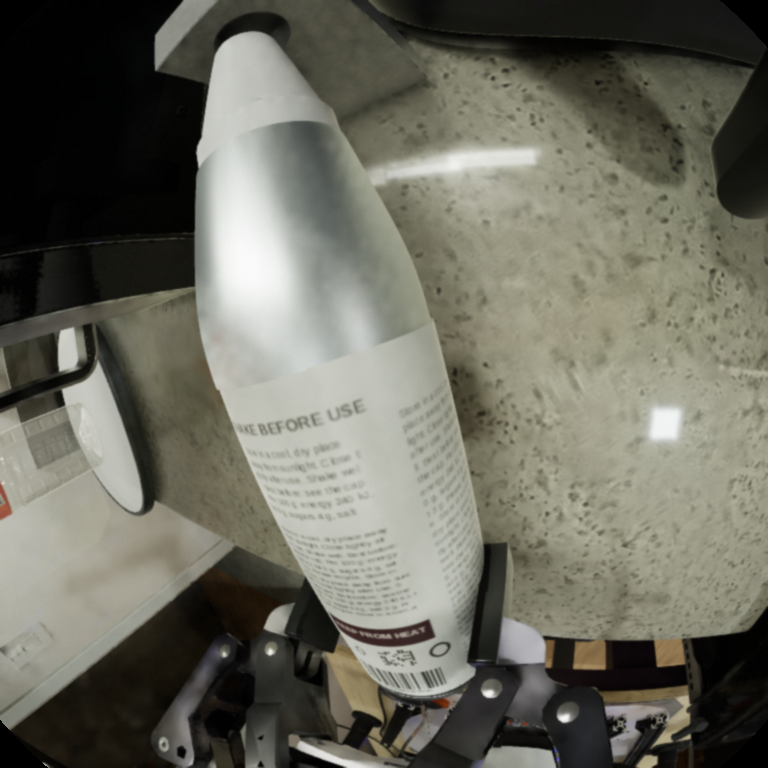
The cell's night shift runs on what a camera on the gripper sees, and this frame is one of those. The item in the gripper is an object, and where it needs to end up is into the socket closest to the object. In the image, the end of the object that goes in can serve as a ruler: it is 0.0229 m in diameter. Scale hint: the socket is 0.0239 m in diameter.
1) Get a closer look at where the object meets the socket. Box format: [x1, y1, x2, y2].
[120, 0, 450, 330]
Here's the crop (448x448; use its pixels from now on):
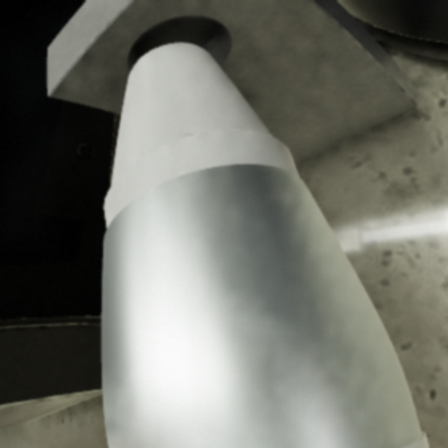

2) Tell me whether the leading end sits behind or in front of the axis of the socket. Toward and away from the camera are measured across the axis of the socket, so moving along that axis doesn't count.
in front

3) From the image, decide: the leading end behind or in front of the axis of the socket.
in front

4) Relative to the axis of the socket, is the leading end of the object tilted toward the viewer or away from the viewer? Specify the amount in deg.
toward, 3°

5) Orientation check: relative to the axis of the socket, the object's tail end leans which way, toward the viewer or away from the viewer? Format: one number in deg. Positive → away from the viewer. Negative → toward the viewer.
3

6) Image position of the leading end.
[169, 65]

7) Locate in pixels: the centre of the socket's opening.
[179, 53]

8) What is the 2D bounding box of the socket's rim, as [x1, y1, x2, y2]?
[127, 15, 231, 87]

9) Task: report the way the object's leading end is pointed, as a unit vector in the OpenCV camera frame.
[-0.27, -0.93, -0.23]

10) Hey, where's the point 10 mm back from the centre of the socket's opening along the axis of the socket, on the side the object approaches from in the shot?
[185, 78]

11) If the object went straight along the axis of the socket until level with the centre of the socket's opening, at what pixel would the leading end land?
[165, 48]

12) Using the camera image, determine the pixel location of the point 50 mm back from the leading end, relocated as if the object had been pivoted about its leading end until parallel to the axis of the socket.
[211, 241]

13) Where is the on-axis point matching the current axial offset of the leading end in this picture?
[183, 69]
